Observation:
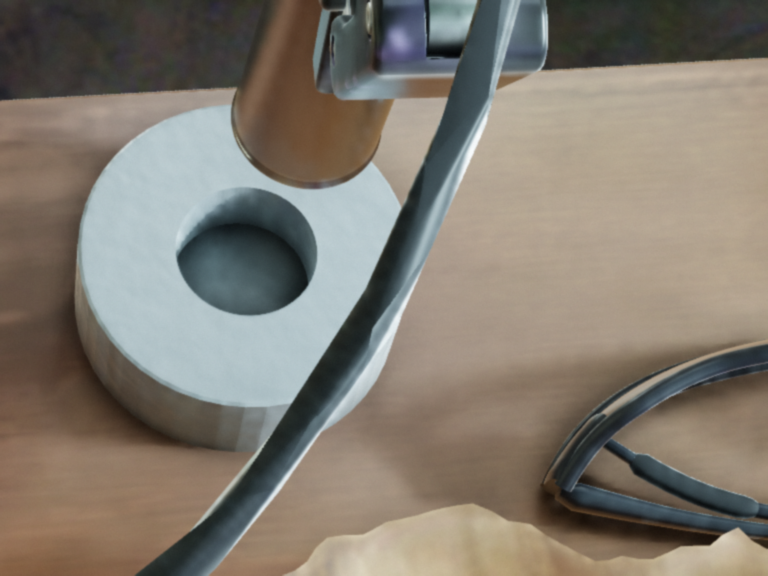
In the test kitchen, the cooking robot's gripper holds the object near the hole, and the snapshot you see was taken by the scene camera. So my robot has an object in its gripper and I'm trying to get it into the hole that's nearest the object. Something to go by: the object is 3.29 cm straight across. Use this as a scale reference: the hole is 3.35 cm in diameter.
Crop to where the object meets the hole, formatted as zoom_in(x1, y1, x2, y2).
zoom_in(30, 0, 490, 460)
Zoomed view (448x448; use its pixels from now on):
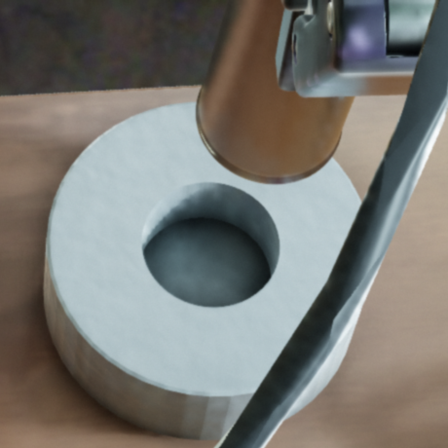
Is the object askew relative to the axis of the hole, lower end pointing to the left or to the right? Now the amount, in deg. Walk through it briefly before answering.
Lower end at [268, 119]
10 mm back along its center line: [276, 97]
If it were straight, that would be at [273, 97]
The difference has a component of 2.4 px to the right
At about 4.59 px/mm, that's 2.4 / 4.59 = 0.5 mm
Its upper end leans asin(0.5 / 10) = 3° that way, so its lower end points to the left
Final answer: Left, 3°
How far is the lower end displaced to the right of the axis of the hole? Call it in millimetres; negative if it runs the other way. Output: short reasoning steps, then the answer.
Lower end at [268, 119], hole at [211, 244]
Gap along the axis ≈ 59.9 mm
Pushed straight in, it lands at [242, 236]
Its miss has a component of 28.8 px to the right
Scale that way ≈ 4.13 px/mm
Offset = 28.8 / 4.13 = 7.0 mm
Final answer: 7.0
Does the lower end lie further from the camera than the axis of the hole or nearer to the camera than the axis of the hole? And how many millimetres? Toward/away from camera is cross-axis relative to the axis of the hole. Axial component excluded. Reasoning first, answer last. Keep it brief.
Lower end at [268, 119], hole at [211, 244]
Gap along the axis ≈ 59.9 mm
Pushed straight in, it lands at [242, 236]
Its miss has a component of 14.1 px further from the camera
Scale that way ≈ 3.7 px/mm
Offset = 14.1 / 3.7 = 3.8 mm
Final answer: Further, 3.8 mm
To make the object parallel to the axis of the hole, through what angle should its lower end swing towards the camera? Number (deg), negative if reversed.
-1
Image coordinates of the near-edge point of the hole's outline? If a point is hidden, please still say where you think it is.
[197, 305]
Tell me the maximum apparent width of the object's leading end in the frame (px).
149 px
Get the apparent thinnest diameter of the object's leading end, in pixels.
128 px
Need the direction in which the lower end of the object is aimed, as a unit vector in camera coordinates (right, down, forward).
[-0.19, 0.42, 0.89]
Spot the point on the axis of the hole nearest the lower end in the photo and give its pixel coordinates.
[234, 127]
